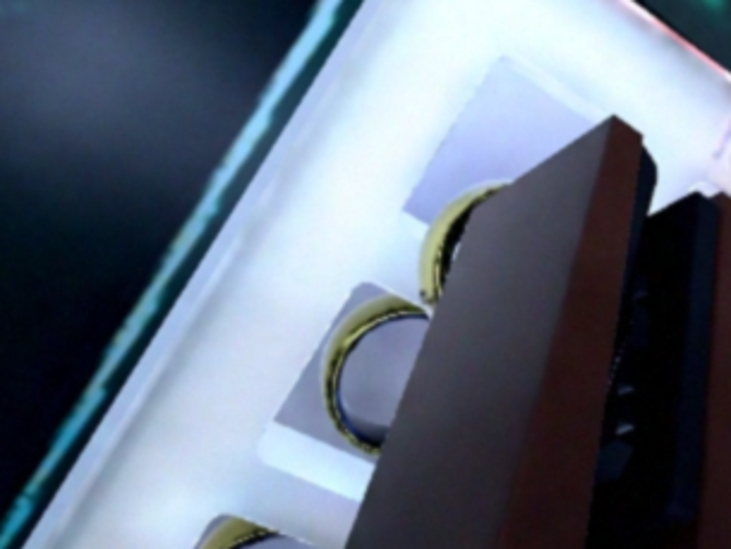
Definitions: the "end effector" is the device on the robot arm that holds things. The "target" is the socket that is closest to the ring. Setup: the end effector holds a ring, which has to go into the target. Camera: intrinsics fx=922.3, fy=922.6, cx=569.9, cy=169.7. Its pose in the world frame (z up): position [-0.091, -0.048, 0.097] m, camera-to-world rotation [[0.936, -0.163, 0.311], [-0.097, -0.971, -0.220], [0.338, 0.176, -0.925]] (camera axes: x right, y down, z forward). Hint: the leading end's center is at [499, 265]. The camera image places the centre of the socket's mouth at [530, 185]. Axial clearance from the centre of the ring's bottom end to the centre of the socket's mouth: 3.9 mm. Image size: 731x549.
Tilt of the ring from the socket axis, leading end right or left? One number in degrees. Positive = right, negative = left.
-8

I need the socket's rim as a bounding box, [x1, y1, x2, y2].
[394, 47, 656, 312]

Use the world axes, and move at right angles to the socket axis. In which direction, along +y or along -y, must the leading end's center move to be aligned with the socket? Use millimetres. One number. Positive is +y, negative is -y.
9

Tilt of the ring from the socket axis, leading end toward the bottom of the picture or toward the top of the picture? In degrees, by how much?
Down, 6°

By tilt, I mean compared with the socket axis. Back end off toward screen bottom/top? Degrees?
Toward screen top, 6°

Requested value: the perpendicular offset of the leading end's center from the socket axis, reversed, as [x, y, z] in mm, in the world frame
[6.7, 9.2, 0.0]

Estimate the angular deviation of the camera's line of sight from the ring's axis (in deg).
25°

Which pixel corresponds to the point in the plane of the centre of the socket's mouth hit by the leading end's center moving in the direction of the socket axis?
[492, 258]

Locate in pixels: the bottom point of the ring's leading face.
[504, 351]

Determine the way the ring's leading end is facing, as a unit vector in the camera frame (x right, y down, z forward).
[-0.46, -0.06, 0.89]

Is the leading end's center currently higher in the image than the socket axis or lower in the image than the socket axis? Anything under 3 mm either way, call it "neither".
Lower

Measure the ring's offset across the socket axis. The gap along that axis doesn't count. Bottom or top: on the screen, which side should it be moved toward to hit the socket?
top

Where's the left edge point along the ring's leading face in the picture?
[415, 276]

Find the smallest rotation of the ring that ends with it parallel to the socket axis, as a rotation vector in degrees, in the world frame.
[5, -8, 0]
